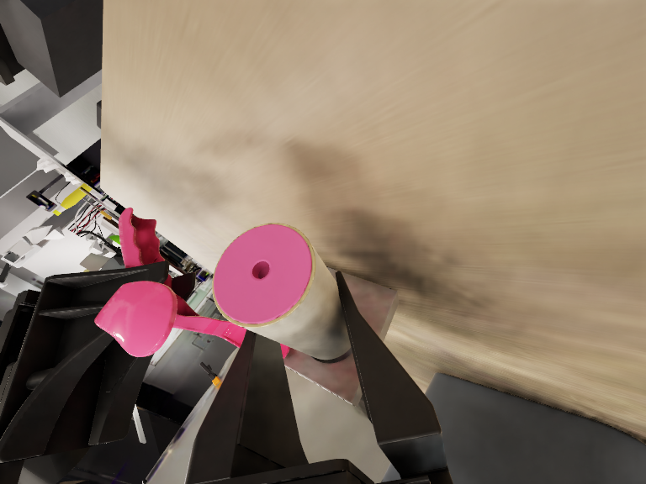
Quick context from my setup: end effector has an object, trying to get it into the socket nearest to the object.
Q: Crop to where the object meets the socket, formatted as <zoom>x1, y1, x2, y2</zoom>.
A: <zoom>150, 190, 410, 450</zoom>
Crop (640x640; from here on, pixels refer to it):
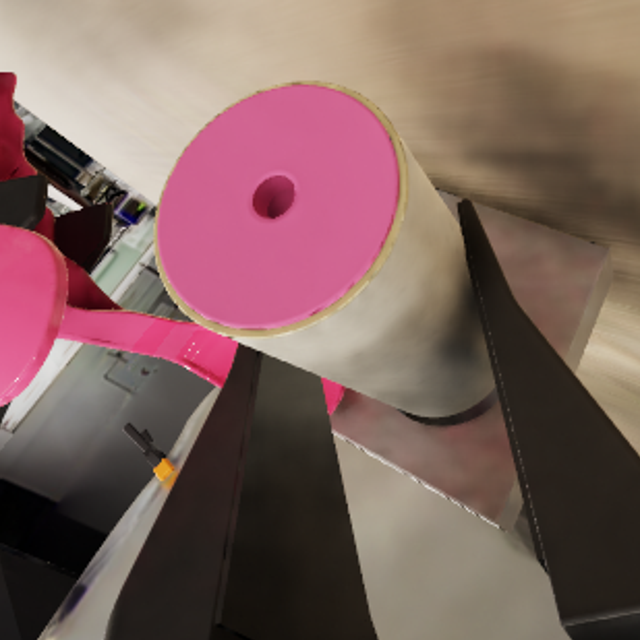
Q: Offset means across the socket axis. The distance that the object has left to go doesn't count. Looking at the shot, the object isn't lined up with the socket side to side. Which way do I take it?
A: Left
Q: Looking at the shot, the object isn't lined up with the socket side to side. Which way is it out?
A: Right
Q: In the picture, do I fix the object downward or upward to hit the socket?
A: Fix it upward in the picture.
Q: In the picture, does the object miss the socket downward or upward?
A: It misses downward in the picture.
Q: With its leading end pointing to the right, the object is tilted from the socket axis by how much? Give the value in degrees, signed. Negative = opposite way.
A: +1
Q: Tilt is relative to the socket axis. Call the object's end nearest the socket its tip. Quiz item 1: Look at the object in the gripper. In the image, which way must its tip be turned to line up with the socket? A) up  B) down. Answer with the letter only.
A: B
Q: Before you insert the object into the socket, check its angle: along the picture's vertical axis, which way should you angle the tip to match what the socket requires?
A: Down
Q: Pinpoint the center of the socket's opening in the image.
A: [444, 347]
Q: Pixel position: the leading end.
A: [436, 333]
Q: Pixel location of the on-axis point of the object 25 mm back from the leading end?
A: [410, 311]
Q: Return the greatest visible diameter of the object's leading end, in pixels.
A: 162
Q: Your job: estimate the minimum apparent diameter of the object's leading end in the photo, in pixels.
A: 150
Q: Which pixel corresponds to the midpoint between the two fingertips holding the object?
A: [379, 241]
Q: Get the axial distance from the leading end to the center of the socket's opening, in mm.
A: 24.2
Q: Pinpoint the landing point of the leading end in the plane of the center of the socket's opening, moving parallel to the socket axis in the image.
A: [456, 360]
